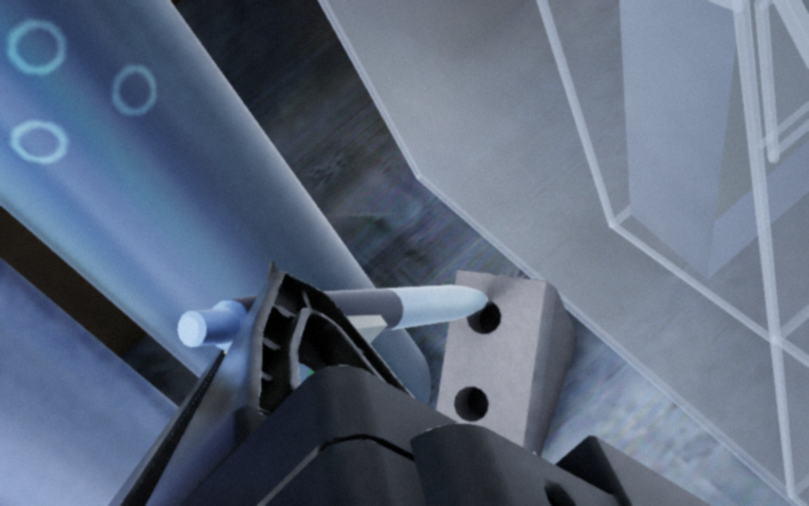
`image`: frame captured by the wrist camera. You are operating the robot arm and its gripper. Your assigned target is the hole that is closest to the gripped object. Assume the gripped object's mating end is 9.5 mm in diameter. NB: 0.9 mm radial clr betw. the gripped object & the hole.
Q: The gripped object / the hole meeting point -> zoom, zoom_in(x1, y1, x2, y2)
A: zoom_in(410, 240, 550, 380)
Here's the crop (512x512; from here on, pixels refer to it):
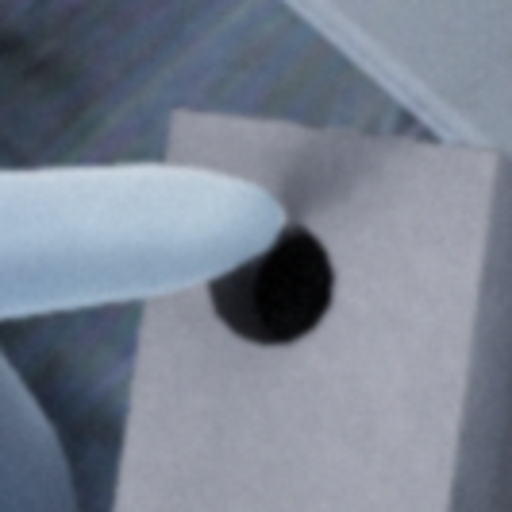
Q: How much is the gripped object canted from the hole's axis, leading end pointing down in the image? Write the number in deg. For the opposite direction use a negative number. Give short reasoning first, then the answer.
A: Leading end at (272, 217)
50 mm back along its center line: (43, 239)
If it were straight, that would be at (145, 167)
The difference has a component of 68.0 px down in the image
At about 13.58 px/mm, that's 68.0 / 13.58 = 5.0 mm
Its tail end leans asin(5.0 / 50) = 6° that way, so its leading end points up in the image
Answer: -6
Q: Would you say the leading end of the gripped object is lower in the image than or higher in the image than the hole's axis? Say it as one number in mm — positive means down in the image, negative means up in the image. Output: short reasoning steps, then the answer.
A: Leading end at (272, 217), hole at (270, 281)
Gap along the axis ≈ 1.0 mm
Pushed straight in, it lands at (274, 218)
Its miss has a component of 63.2 px up in the image
Scale that way ≈ 11.25 px/mm
Offset = 63.2 / 11.25 = 5.6 mm
Answer: -5.6
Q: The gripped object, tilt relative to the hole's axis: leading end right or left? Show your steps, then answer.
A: Leading end at (272, 217)
50 mm back along its center line: (43, 239)
If it were straight, that would be at (145, 167)
The difference has a component of 105.7 px left
At about 13.12 px/mm, that's 105.7 / 13.12 = 8.1 mm
Its tail end leans asin(8.1 / 50) = 9° that way, so its leading end points right
Answer: right
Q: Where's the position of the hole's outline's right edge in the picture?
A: (334, 280)
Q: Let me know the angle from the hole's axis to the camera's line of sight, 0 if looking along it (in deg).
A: 11°
